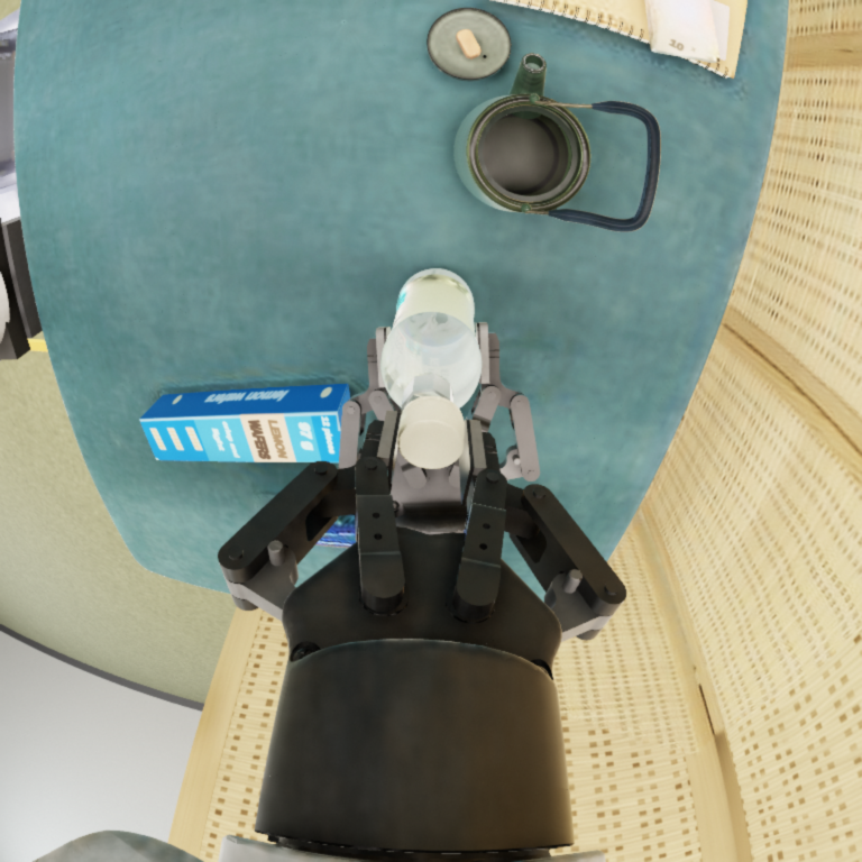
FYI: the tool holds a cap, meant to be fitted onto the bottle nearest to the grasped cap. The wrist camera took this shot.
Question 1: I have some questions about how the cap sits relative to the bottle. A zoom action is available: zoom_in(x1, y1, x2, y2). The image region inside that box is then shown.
zoom_in(350, 350, 470, 470)
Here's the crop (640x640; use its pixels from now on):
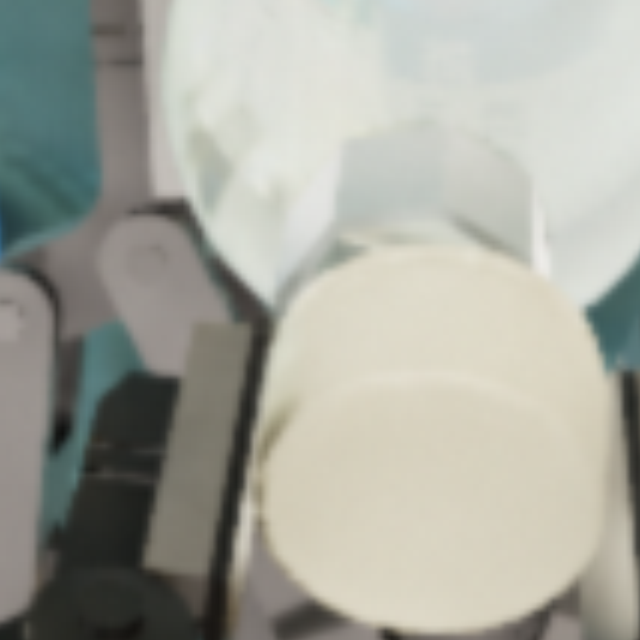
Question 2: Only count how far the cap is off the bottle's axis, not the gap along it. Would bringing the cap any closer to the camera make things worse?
No
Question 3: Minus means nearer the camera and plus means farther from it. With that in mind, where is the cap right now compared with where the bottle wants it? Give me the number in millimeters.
+3.5 mm
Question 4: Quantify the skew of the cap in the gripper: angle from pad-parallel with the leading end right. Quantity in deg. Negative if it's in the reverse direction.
0
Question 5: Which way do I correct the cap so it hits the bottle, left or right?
left
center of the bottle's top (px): [412, 325]
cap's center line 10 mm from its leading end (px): [432, 446]
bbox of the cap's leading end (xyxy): [272, 240, 602, 497]
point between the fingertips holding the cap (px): [429, 474]
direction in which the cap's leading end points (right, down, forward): [0.04, -0.65, 0.76]
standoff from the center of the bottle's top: 2.6 mm
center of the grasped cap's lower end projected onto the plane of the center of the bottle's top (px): [437, 358]
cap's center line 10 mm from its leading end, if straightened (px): [433, 438]
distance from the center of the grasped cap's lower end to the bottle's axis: 4.3 mm
